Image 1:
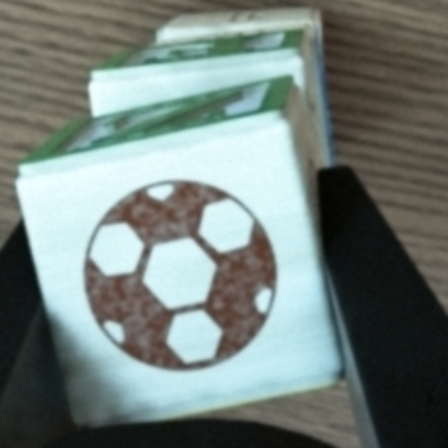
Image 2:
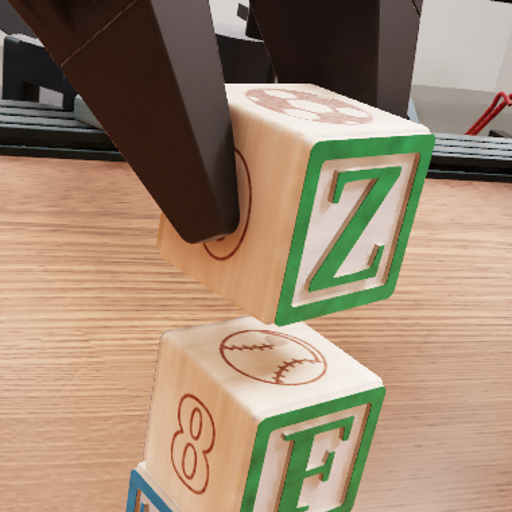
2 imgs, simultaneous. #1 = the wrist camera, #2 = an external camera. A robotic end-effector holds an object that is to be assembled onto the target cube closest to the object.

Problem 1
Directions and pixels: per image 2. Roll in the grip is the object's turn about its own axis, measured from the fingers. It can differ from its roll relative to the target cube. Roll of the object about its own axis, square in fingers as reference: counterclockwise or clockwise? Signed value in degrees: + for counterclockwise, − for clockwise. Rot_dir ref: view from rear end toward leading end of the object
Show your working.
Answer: Across its leading end, its midline runs from [218, 244] to [336, 314]
Square in the fingers, that would run from [224, 243] to [330, 315]
So it's rolled about 5° counterclockwise
Final answer: 5
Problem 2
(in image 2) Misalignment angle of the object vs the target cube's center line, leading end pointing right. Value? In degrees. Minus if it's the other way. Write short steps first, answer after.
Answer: Leading end at [274, 277]
20 mm back along its center line: [297, 164]
If it were straight, that would be at [295, 165]
The difference has a component of 1.8 px right
At about 6.22 px/mm, that's 1.8 / 6.22 = 0.3 mm
Its rear end leans asin(0.3 / 20) = 1° that way, so its leading end points left
Final answer: -1
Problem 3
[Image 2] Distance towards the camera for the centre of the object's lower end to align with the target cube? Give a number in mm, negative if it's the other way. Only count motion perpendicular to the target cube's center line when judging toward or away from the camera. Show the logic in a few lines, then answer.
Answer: Leading end at [274, 277], target cube at [273, 355]
Gap along the axis ≈ 14.0 mm
Pushed straight on, it lands at [260, 348]
Its miss has a component of 4.4 px farther from the camera
Scale that way ≈ 2.68 px/mm
Offset = 4.4 / 2.68 = 1.6 mm
Final answer: 1.6
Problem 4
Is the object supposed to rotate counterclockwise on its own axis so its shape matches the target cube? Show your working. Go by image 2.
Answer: Across its leading end, its midline runs from [218, 244] to [336, 314]
Matched to the target cube, that would run from [224, 243] to [330, 315]
So it's rolled about 6° counterclockwise
Final answer: No
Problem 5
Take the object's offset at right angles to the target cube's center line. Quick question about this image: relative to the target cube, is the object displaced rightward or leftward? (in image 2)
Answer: It's displaced leftward.
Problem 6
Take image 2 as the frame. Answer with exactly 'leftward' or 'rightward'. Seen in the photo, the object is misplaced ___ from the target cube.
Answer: leftward
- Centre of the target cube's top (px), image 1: [208, 167]
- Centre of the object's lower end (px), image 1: [208, 211]
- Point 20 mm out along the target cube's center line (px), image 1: [194, 199]
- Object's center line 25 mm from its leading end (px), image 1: [184, 263]
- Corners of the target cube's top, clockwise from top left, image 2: [157, 330], [286, 306], [391, 380], [257, 418]
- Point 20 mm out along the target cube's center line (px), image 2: [294, 251]
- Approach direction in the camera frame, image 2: [-0.16, 0.88, 0.45]
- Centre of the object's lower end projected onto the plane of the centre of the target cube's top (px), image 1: [216, 188]
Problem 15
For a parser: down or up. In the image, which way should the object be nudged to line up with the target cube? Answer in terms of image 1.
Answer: up
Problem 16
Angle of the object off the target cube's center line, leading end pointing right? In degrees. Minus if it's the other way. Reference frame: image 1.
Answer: 1
